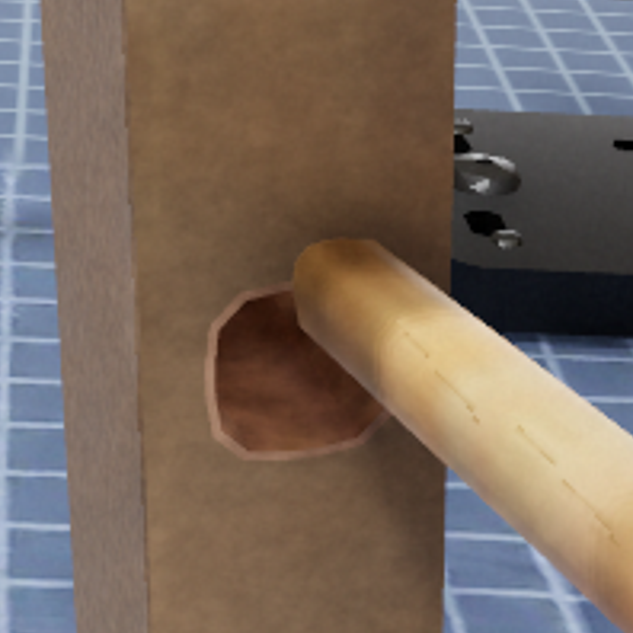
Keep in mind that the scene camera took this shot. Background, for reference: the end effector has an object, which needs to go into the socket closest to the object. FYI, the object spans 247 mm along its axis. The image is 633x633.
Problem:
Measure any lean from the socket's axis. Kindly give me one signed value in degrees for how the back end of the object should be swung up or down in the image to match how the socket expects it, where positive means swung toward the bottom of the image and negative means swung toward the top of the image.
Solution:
+9°

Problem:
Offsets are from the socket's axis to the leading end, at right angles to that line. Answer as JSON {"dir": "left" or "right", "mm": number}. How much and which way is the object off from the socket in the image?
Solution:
{"dir": "right", "mm": 1.3}

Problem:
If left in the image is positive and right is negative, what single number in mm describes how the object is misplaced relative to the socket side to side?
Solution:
-1.3 mm

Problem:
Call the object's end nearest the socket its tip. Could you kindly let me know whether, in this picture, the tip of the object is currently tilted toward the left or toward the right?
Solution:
The tip is tilted toward the left.

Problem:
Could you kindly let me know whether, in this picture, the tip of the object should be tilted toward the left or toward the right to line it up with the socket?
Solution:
The tip should be tilted toward the right.

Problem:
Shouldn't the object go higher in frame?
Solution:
No
